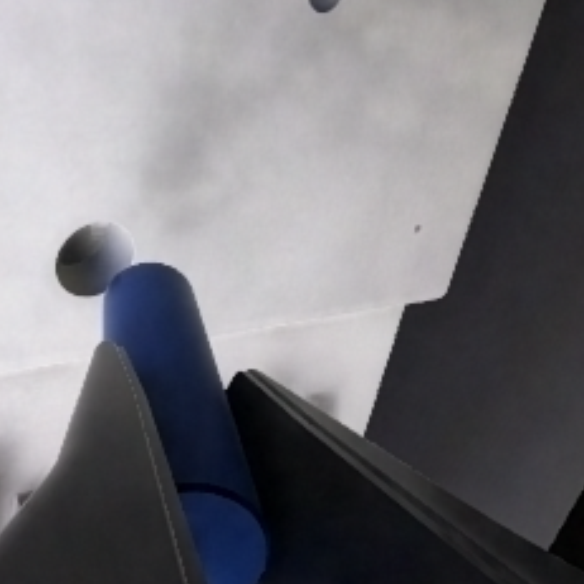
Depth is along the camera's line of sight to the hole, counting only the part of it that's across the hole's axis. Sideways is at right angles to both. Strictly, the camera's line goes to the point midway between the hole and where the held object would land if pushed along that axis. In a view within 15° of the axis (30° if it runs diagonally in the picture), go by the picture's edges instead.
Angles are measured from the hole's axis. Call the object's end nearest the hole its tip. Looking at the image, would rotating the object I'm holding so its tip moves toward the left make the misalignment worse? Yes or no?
No
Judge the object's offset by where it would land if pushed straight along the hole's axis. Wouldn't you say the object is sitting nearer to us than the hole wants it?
Yes
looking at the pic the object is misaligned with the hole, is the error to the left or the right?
to the right
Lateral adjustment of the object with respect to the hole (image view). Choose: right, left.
Left
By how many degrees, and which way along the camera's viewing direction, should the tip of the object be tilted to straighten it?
18.1° toward the camera
